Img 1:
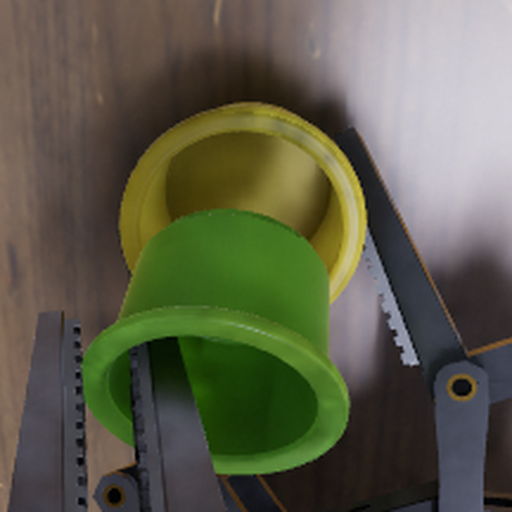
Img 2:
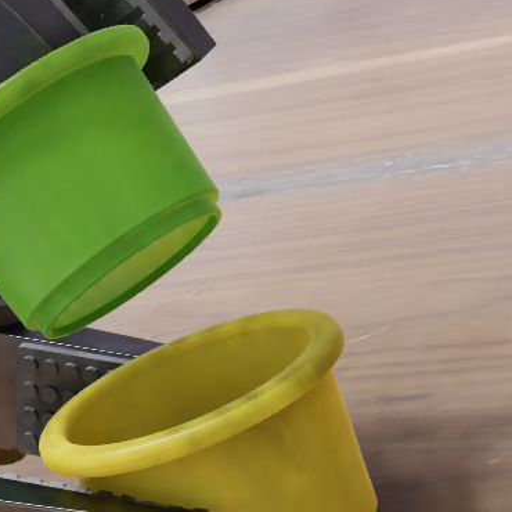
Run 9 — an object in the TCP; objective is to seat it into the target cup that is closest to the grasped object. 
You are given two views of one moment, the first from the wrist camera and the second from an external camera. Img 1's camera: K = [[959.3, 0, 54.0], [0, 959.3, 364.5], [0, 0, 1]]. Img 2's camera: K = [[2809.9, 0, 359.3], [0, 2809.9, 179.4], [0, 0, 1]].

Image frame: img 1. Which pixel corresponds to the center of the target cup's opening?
[238, 231]

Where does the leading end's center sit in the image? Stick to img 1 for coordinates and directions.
[232, 271]

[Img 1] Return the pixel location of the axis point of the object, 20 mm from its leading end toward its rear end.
[219, 346]

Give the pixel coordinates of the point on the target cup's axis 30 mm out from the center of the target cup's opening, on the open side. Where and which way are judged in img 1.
[229, 282]

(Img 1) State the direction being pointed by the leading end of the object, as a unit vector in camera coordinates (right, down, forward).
[0.24, -0.79, 0.57]

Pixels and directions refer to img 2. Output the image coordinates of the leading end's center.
[135, 276]

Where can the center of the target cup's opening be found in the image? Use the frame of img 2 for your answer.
[187, 379]

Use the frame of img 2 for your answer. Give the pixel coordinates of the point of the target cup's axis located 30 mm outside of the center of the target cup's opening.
[118, 220]

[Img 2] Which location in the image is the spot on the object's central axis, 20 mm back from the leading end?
[66, 181]

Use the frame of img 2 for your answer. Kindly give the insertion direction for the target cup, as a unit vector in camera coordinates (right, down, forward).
[0.37, 0.90, 0.23]

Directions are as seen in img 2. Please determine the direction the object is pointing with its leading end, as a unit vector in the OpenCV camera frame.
[0.59, 0.80, -0.14]

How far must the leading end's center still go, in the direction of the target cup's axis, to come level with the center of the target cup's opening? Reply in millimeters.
19.8 mm

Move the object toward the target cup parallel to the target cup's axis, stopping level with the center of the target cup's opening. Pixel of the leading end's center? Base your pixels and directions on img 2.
[180, 380]

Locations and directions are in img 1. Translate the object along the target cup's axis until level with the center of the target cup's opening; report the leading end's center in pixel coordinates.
[238, 239]

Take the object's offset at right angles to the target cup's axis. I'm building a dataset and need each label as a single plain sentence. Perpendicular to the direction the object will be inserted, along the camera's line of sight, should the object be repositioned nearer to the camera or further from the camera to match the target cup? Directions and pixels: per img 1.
It should be repositioned nearer to the camera.

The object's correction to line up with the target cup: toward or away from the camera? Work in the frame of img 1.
Toward

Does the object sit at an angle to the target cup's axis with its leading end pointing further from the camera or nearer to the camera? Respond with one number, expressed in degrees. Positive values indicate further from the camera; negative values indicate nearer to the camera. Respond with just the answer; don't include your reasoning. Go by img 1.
-26

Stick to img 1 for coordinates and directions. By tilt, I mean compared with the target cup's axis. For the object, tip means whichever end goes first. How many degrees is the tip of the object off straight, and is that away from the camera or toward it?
26°, toward the camera
